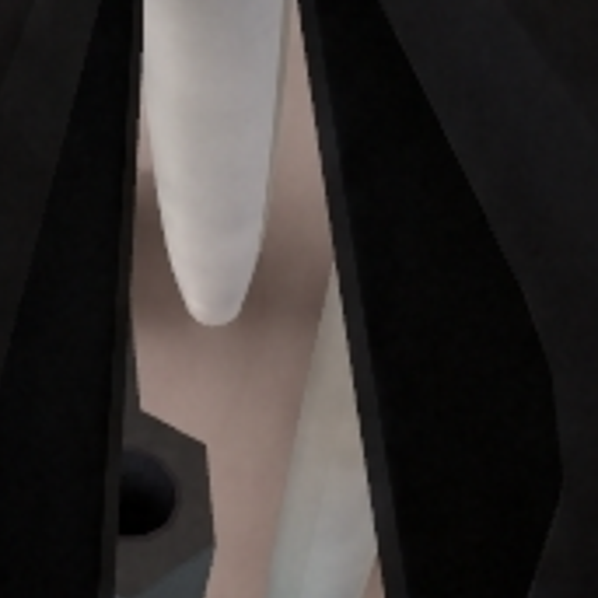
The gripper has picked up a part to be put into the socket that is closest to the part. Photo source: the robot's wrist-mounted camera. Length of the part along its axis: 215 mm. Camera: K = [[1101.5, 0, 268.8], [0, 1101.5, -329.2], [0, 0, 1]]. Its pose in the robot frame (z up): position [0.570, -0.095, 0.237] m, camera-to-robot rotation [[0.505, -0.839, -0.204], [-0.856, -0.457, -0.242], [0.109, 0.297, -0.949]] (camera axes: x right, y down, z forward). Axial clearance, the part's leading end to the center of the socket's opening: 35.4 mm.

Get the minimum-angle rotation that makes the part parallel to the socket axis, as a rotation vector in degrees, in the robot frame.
[-8, 20, -11]
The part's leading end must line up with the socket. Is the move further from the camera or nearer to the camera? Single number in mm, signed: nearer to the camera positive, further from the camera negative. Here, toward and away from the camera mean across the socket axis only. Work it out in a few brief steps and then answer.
Leading end at [214, 305], socket at [125, 492]
Gap along the axis ≈ 35.4 mm
Pushed straight in, it lands at [174, 496]
Its miss has a component of 6.5 px further from the camera
Scale that way ≈ 6.9 px/mm
Offset = 6.5 / 6.9 = 0.9 mm
=> 0.9
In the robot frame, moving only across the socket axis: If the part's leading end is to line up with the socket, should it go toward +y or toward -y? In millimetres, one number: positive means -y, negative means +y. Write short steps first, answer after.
Move to the right ≈ -7.1 mm, along [0.34, -0.92, 0.20]
Move further from the camera ≈ -0.9 mm, along [0.07, -0.19, -0.98]
y: -7.1 × -0.92 + -0.9 × -0.19 = 6.7 mm
=> -6.7
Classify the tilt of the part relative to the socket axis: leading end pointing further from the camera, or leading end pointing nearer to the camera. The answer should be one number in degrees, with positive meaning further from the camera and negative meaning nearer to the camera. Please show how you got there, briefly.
If it were straight, the part would be seen about 44° from end-on
It's seen about 21° from end-on
Its back end leans 44 - 21 = 23° nearer to the camera, so its leading end points further from the camera
=> 23
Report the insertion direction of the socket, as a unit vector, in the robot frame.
[-0.94, -0.35, 0.00]
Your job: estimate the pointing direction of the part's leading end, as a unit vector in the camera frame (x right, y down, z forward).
[-0.03, 0.78, 0.63]
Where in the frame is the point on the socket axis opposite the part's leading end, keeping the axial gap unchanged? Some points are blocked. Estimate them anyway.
[161, 299]
